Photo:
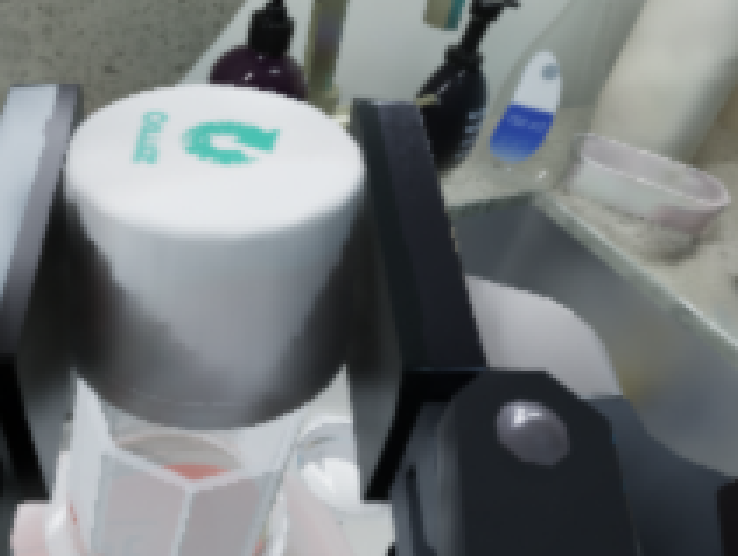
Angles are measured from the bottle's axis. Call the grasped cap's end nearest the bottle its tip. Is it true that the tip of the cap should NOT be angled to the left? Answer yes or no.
no

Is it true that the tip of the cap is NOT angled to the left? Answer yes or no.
yes

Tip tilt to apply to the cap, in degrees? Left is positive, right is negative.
+8°

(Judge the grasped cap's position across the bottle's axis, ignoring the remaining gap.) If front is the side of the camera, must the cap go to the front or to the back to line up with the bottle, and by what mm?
To the front, 3.3 mm.
